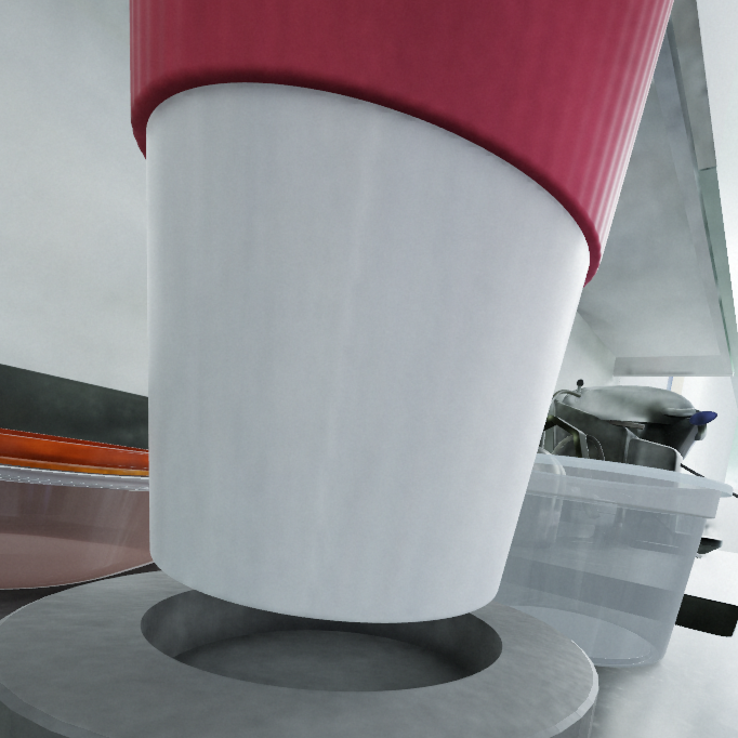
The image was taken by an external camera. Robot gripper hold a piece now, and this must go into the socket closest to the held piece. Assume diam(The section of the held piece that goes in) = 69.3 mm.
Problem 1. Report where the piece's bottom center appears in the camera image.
(340, 561)

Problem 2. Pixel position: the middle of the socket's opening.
(339, 619)

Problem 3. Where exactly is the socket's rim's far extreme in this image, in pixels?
(342, 582)

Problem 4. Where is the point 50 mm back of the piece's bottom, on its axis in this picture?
(376, 313)

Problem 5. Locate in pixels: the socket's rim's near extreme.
(331, 691)

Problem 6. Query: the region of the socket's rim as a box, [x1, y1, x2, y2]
[141, 580, 502, 691]

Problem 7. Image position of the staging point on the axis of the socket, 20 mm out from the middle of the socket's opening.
(350, 528)

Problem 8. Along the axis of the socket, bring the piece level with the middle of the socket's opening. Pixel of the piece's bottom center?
(332, 620)

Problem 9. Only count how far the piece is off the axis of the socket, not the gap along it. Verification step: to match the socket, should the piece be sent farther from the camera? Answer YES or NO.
YES

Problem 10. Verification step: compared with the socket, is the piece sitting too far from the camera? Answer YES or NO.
NO

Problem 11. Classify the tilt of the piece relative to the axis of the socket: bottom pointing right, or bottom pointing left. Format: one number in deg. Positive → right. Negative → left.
-1

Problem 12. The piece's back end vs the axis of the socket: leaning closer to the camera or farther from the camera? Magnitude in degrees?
closer, 5 degrees

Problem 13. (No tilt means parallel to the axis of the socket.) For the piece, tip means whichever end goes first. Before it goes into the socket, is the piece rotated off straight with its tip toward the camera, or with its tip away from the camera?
It's rotated with its tip away from the camera.
